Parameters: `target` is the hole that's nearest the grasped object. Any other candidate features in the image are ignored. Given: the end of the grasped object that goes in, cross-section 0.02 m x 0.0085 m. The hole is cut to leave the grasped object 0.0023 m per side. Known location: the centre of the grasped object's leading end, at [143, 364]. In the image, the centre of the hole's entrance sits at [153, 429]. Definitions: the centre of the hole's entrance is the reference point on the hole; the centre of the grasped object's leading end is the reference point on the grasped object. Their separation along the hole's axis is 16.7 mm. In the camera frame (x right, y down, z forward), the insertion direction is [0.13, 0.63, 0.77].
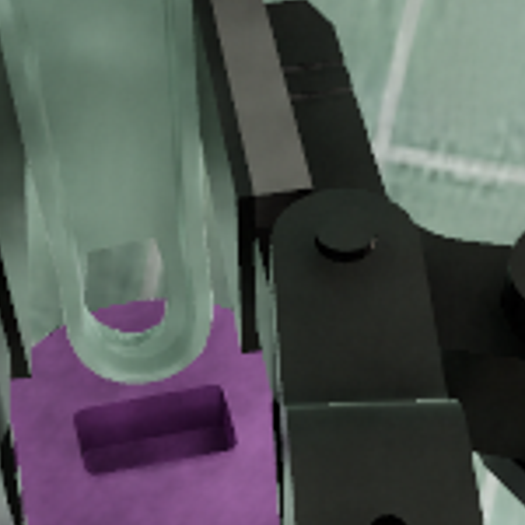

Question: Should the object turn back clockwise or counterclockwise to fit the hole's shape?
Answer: counterclockwise
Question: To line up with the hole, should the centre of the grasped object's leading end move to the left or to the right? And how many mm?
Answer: 0.2 mm right
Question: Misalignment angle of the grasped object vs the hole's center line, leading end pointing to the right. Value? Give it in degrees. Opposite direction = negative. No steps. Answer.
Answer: 0.5
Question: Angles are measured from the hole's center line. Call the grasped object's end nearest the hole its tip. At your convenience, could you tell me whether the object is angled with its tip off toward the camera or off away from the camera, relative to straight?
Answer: Away
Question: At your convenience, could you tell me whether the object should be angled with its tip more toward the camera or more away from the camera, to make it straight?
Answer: Toward
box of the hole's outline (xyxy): [72, 382, 239, 477]
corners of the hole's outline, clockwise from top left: [72, 410], [221, 382], [239, 448], [83, 477]
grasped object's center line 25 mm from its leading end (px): [127, 255]
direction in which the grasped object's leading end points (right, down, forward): [0.13, 0.59, 0.80]
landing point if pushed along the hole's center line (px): [152, 429]
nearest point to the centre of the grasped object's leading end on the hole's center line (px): [145, 364]
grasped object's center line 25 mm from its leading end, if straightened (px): [128, 248]
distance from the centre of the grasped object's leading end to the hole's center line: 0.2 mm
